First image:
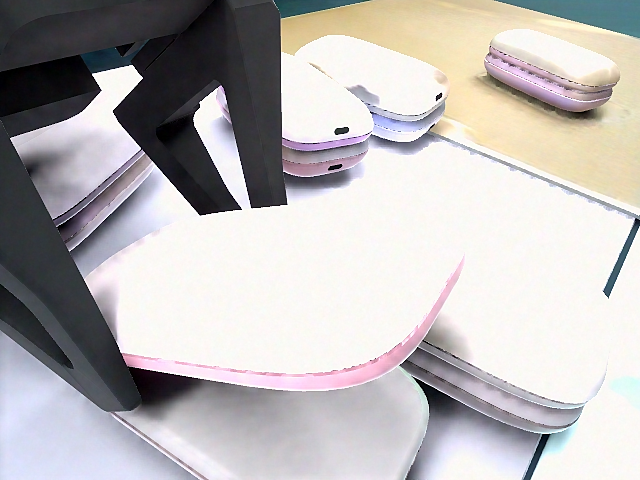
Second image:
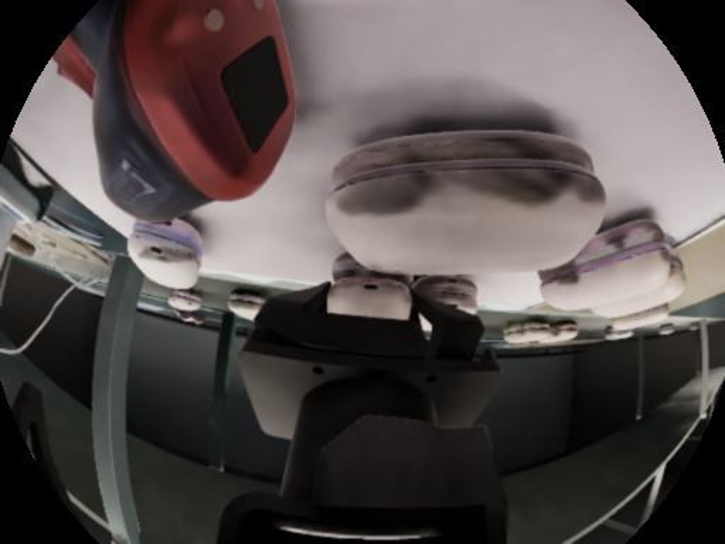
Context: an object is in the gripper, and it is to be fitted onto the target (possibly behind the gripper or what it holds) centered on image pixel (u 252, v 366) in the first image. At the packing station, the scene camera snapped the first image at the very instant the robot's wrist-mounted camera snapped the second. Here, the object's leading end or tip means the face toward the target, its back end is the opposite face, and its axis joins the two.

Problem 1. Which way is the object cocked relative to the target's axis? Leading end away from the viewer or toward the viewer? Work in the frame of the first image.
Toward
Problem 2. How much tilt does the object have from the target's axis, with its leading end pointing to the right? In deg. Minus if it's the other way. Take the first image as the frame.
24
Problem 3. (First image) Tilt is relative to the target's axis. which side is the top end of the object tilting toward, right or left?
left
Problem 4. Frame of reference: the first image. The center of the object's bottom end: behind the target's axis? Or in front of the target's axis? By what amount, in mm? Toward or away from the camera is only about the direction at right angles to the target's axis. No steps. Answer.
1.0 mm in front
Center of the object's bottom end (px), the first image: (258, 303)
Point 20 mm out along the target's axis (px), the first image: (257, 314)
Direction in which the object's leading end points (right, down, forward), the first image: [0.29, 0.89, 0.34]
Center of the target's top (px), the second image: (371, 290)
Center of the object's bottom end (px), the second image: (367, 322)
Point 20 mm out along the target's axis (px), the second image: (369, 316)
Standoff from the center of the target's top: 24.8 mm
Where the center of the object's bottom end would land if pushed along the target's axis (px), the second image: (370, 290)
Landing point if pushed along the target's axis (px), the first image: (252, 369)
